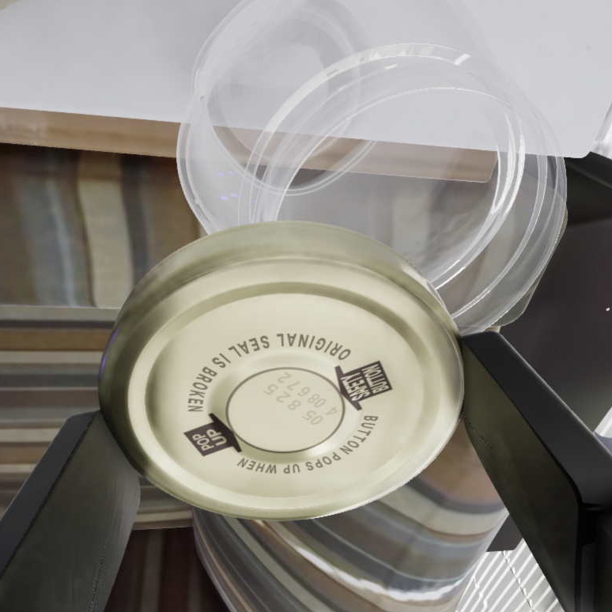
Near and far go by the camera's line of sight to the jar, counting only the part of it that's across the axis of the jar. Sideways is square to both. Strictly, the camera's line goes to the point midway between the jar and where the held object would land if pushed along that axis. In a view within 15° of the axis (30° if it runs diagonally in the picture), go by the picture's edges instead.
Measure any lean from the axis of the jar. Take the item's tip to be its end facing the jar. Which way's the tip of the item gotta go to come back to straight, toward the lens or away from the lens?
Toward
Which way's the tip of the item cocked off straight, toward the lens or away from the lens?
Away
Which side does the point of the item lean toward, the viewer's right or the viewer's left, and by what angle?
The viewer's right, 4°
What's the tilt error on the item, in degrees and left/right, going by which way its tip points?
4° right
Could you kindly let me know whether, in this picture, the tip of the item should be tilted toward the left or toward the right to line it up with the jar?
The tip should be tilted toward the left.
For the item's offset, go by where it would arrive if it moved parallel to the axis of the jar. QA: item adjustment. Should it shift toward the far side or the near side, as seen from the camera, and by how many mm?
Near side, 13.8 mm
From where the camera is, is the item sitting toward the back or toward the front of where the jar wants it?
back
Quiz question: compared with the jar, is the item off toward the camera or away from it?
Away from it
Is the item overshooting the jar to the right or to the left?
left
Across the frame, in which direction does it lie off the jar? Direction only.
left
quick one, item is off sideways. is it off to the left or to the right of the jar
to the left
